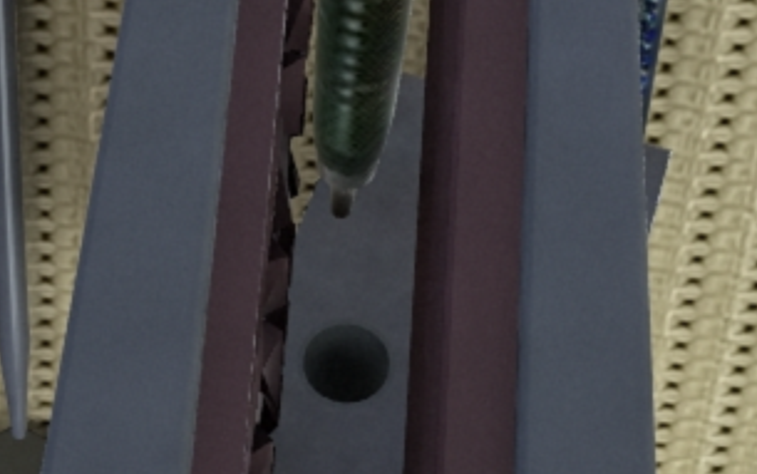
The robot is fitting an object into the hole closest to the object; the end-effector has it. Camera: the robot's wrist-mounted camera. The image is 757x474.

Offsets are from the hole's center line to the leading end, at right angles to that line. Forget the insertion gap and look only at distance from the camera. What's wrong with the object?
Too far from the camera.

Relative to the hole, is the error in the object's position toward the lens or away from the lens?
Away from the lens

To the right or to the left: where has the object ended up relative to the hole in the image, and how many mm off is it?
To the left, 1.5 mm

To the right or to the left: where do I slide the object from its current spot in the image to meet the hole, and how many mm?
To the right, 1.5 mm

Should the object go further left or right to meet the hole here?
right
